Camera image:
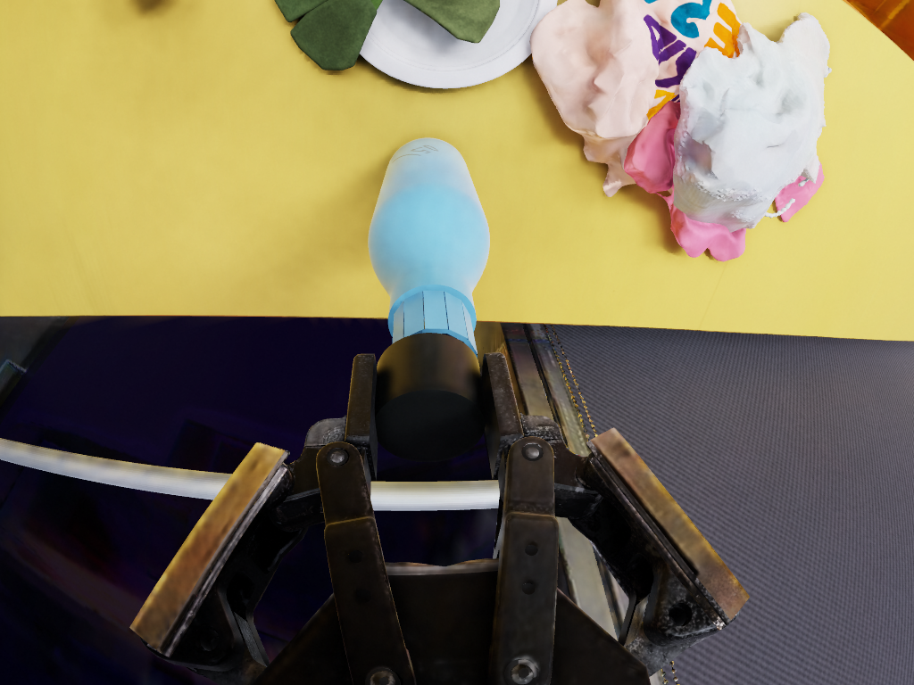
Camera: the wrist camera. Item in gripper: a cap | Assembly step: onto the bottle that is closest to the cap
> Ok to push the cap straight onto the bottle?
Not yet. Shift the cap 2.6 mm right and 1.8 mm to the near side. Then push it straight on.
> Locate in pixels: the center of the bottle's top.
(434, 363)
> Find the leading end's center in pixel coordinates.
(427, 373)
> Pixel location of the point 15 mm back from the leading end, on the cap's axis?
(429, 403)
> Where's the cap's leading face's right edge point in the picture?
(479, 370)
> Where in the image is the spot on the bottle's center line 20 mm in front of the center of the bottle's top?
(437, 402)
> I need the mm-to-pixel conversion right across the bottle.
2.7
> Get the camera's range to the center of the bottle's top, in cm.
16.1 cm
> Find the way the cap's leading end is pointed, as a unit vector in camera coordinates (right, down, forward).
[-0.08, -0.62, 0.78]
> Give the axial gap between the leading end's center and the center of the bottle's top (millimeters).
3.4
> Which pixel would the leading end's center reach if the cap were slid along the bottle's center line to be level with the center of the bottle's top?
(427, 367)
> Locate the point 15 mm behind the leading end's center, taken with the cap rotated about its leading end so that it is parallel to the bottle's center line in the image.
(429, 403)
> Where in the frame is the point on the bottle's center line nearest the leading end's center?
(435, 369)
